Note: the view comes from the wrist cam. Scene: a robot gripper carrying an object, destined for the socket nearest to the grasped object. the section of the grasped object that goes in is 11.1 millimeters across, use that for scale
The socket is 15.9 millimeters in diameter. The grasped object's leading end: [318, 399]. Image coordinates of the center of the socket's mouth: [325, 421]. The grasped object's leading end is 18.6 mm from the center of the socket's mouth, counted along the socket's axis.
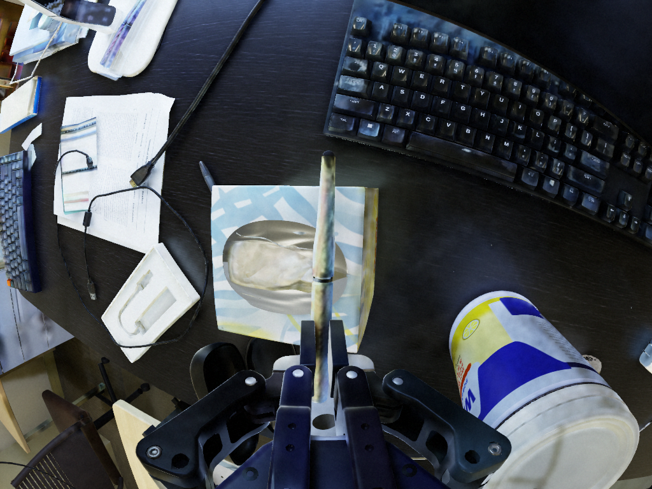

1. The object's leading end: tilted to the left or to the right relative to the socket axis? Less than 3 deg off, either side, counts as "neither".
left

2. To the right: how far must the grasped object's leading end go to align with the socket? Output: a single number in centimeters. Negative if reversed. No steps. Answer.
0.17

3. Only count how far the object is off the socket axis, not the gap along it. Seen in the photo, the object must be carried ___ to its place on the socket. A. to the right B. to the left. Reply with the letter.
A

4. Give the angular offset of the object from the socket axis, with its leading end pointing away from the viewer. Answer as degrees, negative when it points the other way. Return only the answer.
1
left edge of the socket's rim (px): [312, 423]
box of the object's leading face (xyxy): [308, 393, 327, 404]
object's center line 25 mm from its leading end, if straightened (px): [311, 363]
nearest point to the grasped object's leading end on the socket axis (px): [320, 398]
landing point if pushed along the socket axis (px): [322, 422]
